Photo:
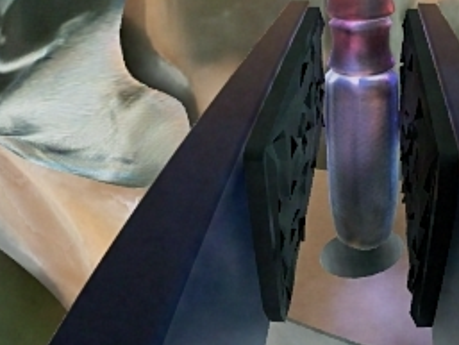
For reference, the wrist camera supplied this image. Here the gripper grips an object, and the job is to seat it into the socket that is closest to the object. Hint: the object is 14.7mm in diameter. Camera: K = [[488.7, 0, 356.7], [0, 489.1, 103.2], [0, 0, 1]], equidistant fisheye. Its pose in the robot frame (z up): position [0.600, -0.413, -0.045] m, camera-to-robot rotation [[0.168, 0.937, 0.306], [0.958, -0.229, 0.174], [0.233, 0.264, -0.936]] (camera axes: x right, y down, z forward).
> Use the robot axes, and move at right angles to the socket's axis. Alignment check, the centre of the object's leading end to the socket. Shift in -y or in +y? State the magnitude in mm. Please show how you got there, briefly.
Move right ≈ -1.3 mm, along [0.00, 0.99, 0.14]
Move away from the camera ≈ 2.7 mm, along [0.00, 0.14, -0.99]
y: -1.3 × 0.99 + 2.7 × 0.14 = -0.9 mm
Final answer: 0.9 mm -y
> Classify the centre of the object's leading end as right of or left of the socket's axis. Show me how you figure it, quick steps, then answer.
Leading end at (364, 236), socket at (361, 251)
Gap along the axis ≈ 5.9 mm
Pushed straight in, it lands at (368, 256)
Its miss has a component of 5.6 px right
Scale that way ≈ 4.31 px/mm
Offset = 5.6 / 4.31 = 1.3 mm
Final answer: Right
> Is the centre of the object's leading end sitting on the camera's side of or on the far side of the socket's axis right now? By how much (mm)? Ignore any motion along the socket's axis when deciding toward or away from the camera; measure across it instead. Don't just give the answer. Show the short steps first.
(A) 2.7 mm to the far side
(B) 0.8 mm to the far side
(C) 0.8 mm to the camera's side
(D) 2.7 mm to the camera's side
Leading end at (364, 236), socket at (361, 251)
Gap along the axis ≈ 5.9 mm
Pushed straight in, it lands at (368, 256)
Its miss has a component of 6.6 px towards the camera
Scale that way ≈ 2.46 px/mm
Offset = 6.6 / 2.46 = 2.7 mm
Final answer: D
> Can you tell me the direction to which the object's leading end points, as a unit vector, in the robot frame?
[0.99, -0.13, -0.08]
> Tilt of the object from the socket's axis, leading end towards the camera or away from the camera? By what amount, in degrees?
3° away
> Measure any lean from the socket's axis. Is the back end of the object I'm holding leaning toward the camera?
Yes.
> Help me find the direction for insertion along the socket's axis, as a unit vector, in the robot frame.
[1.00, 0.00, 0.00]
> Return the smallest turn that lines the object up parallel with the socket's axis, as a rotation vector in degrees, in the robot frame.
[0, -4, 8]
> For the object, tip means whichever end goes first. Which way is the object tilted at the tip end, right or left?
Left
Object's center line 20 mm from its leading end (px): (362, 156)
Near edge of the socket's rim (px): (366, 277)
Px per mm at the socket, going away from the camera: 2.4
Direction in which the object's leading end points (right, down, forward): [0.02, 0.94, 0.35]
